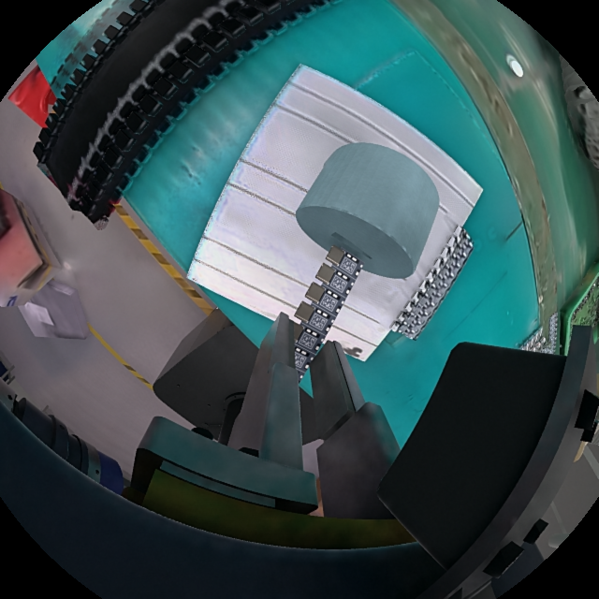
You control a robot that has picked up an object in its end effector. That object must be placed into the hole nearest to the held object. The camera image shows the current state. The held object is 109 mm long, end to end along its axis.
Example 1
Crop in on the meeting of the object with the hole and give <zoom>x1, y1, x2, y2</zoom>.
<zoom>230, 170, 440, 380</zoom>
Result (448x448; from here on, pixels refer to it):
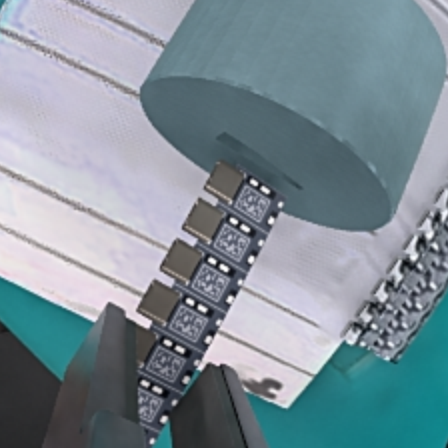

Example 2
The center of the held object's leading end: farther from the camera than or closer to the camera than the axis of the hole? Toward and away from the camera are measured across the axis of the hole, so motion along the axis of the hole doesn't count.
Farther

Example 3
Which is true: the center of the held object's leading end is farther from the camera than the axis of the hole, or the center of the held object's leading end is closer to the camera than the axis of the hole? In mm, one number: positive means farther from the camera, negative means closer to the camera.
6.8

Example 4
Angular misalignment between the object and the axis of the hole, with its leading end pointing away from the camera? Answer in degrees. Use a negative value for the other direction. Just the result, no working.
0

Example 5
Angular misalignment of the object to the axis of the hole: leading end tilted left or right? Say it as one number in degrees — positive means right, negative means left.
0
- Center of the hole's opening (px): (262, 162)
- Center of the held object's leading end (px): (255, 176)
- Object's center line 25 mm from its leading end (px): (209, 266)
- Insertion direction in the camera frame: [0.48, -0.88, 0.05]
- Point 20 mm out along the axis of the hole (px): (223, 236)
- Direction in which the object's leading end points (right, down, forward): [0.47, -0.88, 0.06]
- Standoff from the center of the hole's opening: 1.6 mm
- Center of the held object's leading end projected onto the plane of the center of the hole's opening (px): (258, 170)
